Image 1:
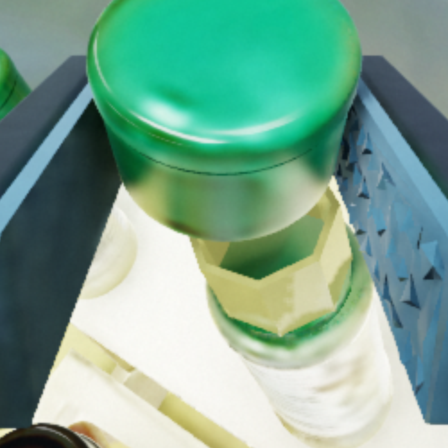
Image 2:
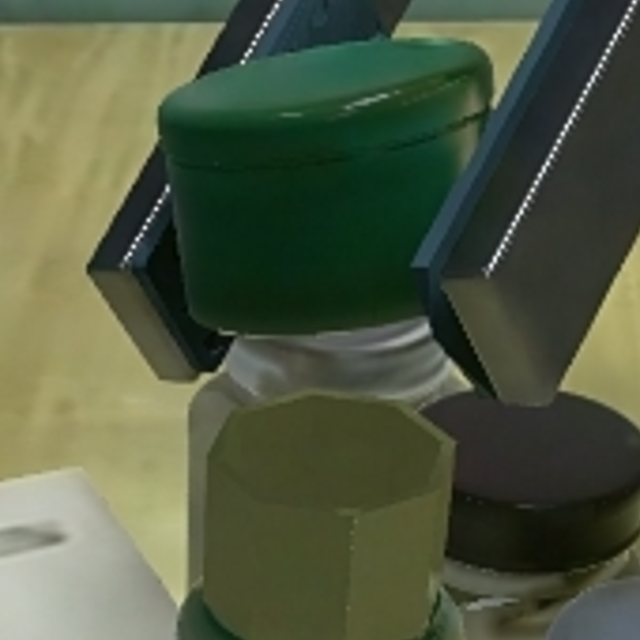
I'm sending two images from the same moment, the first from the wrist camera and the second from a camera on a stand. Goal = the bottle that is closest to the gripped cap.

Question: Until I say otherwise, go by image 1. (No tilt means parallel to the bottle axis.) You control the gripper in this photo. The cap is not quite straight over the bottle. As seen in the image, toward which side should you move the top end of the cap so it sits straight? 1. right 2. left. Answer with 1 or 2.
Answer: 2
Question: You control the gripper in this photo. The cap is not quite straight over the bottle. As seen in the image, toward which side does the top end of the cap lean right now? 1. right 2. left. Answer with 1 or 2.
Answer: 1
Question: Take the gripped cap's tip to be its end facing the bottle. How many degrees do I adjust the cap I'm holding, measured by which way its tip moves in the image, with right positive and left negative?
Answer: 12°
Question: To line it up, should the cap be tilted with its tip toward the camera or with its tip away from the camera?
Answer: Tilt it 8° with its tip toward the camera.
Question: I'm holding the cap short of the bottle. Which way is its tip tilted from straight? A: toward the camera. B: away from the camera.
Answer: B
